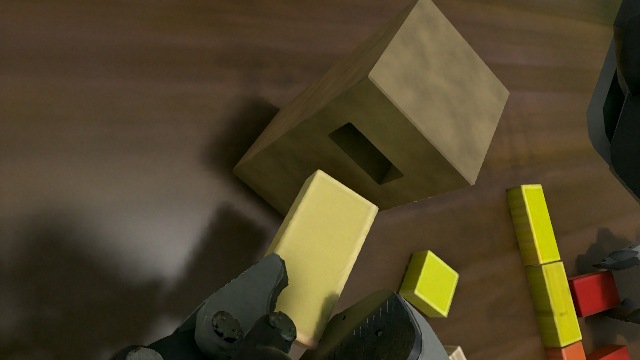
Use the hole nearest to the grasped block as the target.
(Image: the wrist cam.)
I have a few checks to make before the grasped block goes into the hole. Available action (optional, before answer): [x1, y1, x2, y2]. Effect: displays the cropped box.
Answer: [70, 20, 410, 360]
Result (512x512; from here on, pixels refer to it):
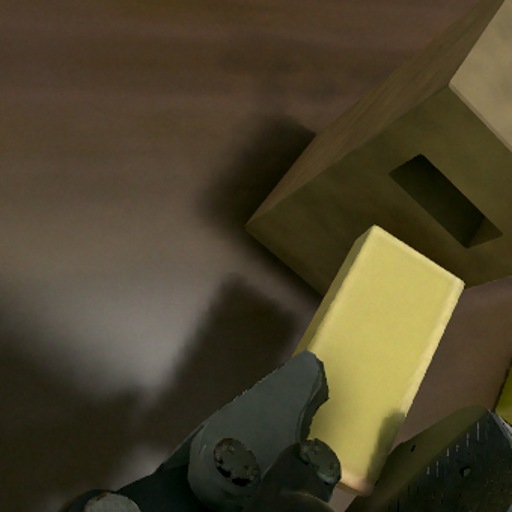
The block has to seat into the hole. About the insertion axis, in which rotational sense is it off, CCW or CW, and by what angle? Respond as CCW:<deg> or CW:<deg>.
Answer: CCW:10
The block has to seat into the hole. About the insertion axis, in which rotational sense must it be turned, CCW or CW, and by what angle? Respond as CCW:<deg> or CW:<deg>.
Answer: CW:10
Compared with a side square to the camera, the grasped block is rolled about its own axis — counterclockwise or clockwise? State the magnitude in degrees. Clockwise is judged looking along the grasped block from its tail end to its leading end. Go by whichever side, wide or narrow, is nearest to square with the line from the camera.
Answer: clockwise, 14°
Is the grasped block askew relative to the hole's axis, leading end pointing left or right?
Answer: left
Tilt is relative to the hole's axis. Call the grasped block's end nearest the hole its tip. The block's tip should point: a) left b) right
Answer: b
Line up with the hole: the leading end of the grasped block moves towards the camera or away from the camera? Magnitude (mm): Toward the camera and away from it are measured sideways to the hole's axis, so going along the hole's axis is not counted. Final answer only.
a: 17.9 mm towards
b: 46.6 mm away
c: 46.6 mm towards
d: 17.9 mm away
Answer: a
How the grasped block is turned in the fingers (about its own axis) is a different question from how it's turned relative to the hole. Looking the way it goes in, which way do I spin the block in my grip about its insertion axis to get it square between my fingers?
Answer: Clockwise
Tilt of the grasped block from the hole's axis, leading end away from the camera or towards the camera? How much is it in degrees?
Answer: towards, 6°
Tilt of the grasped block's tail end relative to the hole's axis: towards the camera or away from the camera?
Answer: away
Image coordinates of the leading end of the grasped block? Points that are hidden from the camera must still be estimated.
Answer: (410, 259)
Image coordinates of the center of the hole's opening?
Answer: (445, 203)
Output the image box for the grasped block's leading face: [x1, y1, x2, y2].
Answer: [356, 222, 467, 293]
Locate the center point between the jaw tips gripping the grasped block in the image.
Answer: (346, 404)
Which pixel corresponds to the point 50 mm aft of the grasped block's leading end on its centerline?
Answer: (326, 428)
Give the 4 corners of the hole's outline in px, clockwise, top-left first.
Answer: (386, 173), (421, 152), (504, 235), (466, 249)
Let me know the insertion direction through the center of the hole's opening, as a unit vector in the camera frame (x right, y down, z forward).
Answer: [0.46, -0.72, 0.52]
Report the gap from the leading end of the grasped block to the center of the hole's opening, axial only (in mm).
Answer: 8.8 mm
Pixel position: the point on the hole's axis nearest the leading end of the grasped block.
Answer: (430, 228)
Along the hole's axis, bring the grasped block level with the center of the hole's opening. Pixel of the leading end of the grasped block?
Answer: (424, 236)
